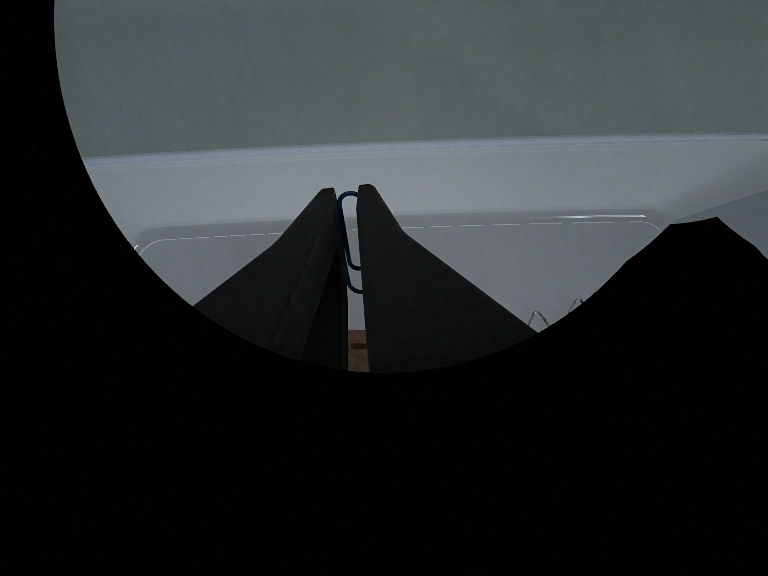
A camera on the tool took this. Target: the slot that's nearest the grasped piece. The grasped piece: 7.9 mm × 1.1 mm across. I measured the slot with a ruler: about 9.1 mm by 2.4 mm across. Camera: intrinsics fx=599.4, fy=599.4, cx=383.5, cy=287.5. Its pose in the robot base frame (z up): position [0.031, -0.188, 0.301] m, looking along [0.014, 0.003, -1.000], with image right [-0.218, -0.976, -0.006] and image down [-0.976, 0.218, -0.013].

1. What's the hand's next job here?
Swing the grasped piece's rear end 5° right, pivoting on its leading end. Then guide it straight in.

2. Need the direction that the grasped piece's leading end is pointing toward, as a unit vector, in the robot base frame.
[-0.80, 0.07, -0.59]

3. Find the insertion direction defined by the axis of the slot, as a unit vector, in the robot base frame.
[-0.80, 0.16, -0.58]

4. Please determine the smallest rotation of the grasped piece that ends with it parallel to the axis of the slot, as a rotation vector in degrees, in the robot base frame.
[3, 0, -4]
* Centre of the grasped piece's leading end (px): (363, 293)
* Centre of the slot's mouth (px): (368, 346)
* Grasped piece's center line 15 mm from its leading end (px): (355, 241)
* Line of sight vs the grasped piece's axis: 54°
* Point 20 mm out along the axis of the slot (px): (365, 283)
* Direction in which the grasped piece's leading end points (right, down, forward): [0.11, 0.81, 0.58]
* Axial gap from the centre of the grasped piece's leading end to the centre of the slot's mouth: 17 mm
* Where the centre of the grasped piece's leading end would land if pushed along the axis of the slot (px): (366, 345)
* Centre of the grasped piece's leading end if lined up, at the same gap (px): (365, 294)
